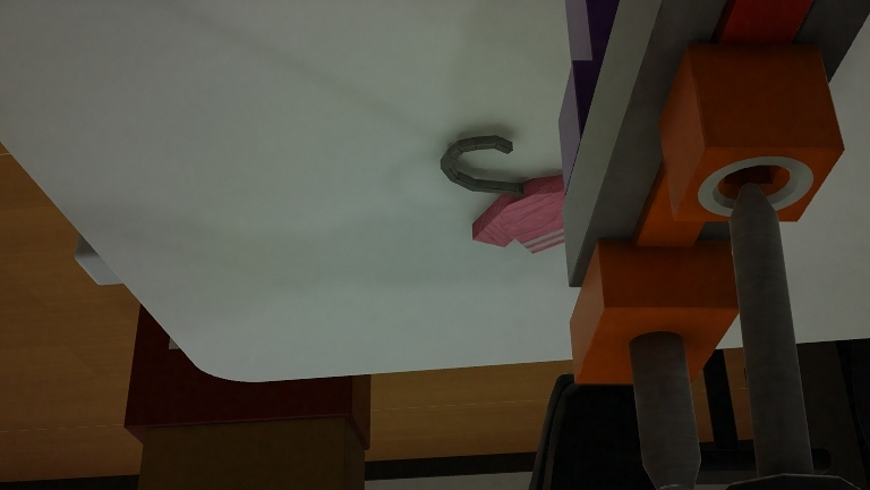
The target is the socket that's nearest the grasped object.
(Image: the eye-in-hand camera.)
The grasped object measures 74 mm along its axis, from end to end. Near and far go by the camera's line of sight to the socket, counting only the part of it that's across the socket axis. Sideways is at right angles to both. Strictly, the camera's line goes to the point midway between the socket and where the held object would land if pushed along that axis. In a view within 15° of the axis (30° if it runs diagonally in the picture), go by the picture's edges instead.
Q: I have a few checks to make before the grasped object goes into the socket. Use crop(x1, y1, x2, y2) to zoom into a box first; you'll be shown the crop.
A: crop(440, 0, 870, 430)
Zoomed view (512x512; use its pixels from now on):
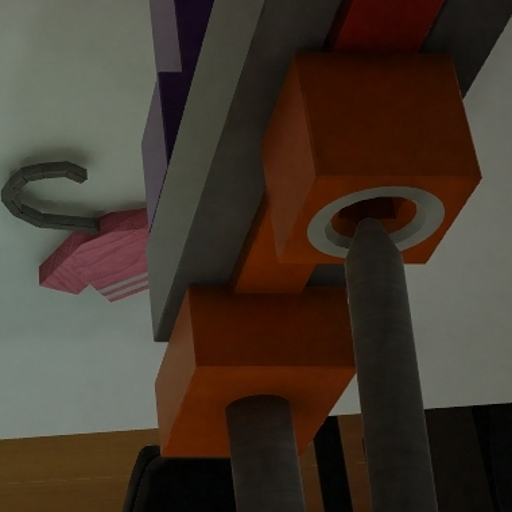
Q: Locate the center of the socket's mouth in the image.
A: (375, 223)
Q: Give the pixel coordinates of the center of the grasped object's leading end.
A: (368, 221)
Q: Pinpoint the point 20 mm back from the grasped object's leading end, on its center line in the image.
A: (389, 390)
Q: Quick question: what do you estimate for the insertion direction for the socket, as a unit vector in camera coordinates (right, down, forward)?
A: [-0.02, -0.87, 0.49]
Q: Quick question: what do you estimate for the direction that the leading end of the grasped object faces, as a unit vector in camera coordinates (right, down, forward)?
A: [0.04, -0.87, 0.49]
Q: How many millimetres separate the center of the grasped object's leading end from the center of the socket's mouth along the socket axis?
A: 2.7 mm
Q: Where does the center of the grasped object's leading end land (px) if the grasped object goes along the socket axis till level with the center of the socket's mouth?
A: (364, 200)
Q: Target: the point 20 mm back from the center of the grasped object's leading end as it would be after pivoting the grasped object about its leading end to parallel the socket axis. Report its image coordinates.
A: (401, 389)
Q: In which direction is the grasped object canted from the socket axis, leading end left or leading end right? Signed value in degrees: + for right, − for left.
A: 3
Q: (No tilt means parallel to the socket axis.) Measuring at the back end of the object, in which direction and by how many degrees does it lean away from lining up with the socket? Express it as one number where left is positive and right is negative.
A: +3°
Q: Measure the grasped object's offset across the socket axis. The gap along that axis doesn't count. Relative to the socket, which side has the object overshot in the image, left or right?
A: Left
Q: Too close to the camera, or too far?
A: Too close.
